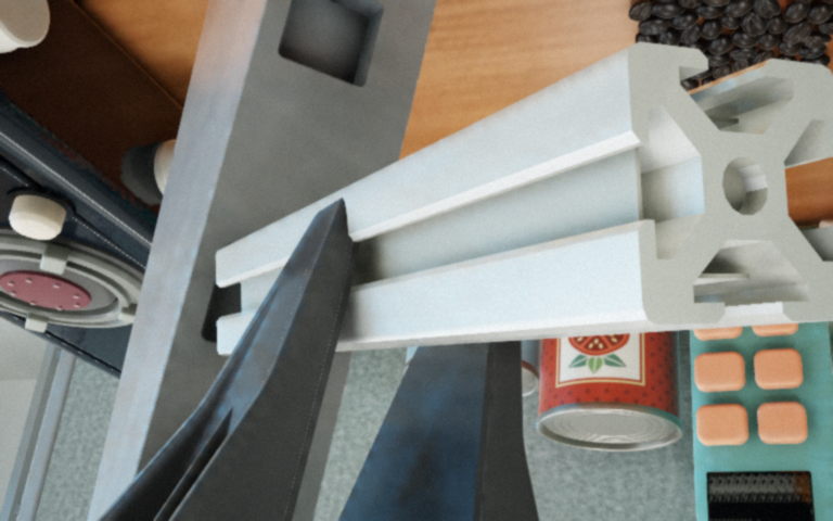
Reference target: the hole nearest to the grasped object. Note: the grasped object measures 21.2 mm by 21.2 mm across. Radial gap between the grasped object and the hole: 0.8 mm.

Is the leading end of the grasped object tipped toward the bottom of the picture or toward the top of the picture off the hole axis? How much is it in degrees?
Down, 0.5°

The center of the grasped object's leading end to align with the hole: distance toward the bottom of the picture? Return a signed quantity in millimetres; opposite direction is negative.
-0.2

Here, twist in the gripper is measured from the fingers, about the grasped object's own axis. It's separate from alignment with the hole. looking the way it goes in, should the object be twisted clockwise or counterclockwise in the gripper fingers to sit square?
clockwise

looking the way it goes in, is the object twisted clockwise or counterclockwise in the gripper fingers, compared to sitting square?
counterclockwise

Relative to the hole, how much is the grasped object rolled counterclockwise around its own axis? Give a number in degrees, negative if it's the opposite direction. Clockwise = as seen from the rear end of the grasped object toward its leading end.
+16.0

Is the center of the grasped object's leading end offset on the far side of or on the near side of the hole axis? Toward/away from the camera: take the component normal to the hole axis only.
Near side

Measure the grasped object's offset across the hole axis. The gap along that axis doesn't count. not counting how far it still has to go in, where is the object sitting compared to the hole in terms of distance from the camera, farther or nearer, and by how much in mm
nearer, 5.4 mm

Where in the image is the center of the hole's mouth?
(261, 302)

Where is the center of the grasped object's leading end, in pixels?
(268, 301)

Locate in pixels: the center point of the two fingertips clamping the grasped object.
(424, 228)

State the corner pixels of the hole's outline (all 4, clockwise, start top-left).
(226, 240), (319, 268), (295, 363), (199, 338)

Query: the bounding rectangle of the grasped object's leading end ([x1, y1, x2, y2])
[215, 248, 319, 356]

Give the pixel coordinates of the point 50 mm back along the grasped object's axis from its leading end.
(358, 279)

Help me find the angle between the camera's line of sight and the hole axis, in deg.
16.0°

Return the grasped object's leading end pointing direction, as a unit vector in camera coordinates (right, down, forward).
[-0.42, 0.11, 0.90]

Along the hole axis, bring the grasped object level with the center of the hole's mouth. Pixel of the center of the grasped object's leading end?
(238, 308)
